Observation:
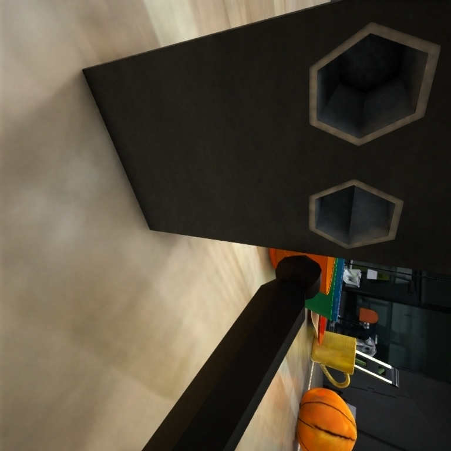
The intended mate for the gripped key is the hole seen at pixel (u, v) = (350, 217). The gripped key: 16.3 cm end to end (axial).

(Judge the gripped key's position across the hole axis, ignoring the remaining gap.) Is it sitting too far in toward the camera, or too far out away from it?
Too far out away from it

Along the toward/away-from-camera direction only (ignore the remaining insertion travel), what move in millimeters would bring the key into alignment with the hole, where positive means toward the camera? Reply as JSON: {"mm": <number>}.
{"mm": 9}

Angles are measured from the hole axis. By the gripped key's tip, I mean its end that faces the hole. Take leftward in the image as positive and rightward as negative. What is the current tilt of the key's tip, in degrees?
-12.5°

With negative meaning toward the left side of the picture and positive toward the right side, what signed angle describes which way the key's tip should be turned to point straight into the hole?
-12.5°

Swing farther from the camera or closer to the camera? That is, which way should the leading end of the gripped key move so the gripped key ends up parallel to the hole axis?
farther

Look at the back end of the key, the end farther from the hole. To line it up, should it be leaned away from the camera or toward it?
Toward it
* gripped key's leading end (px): (306, 264)
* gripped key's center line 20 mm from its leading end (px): (257, 340)
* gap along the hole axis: 7 mm
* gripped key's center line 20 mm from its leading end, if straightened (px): (281, 347)
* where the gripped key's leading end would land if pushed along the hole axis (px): (311, 244)
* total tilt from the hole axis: 13.4°
